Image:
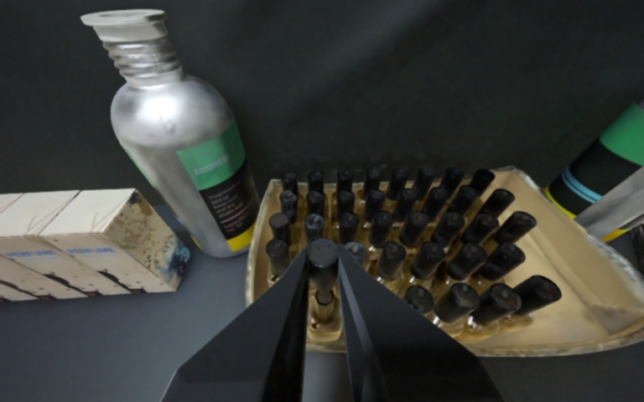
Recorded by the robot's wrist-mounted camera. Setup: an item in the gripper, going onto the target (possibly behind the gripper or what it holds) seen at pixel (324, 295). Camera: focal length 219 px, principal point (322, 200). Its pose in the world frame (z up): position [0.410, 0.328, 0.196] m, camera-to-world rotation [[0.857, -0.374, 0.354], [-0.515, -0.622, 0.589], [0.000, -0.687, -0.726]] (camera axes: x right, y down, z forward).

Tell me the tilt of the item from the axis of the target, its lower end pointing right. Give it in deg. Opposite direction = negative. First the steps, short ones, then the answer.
Lower end at (324, 277)
20 mm back along its center line: (323, 260)
If it were straight, that would be at (324, 259)
The difference has a component of 1.3 px left
At about 2.05 px/mm, that's 1.3 / 2.05 = 0.6 mm
Its top leans asin(0.6 / 20) = 2° that way, so its lower end points right
So: 2
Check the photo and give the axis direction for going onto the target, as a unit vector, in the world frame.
[0.00, 0.00, -1.00]
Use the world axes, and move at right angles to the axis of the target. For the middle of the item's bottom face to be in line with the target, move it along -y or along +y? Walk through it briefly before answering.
Move right ≈ 0.5 mm, along [0.84, -0.54, 0.00]
Move to the far side ≈ -4.3 mm, along [0.54, 0.84, 0.00]
y: 0.5 × -0.54 + -4.3 × 0.84 = -3.9 mm
So: -y
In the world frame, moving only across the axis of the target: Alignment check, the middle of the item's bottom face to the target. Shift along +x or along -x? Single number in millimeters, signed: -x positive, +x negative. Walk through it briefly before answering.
Move right ≈ 0.5 mm, along [0.84, -0.54, 0.00]
Move to the far side ≈ -4.3 mm, along [0.54, 0.84, 0.00]
x: 0.5 × 0.84 + -4.3 × 0.54 = -1.9 mm
So: 1.9
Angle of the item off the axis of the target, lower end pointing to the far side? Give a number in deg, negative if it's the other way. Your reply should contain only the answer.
2
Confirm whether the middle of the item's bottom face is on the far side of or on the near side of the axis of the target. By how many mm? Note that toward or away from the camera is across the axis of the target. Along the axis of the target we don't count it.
4.3 mm to the far side
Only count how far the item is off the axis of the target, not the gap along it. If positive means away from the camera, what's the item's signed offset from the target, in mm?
+4.3 mm
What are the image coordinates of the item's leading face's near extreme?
(323, 292)
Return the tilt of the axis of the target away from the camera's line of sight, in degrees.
20
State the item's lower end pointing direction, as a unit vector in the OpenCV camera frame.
[0.03, 0.67, 0.74]
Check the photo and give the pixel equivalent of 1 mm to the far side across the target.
1.7
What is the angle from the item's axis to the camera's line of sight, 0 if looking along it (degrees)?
23
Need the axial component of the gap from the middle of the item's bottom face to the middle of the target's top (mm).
15.4
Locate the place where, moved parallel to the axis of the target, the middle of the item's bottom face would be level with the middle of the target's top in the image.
(323, 288)
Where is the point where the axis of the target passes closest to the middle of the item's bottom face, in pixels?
(324, 285)
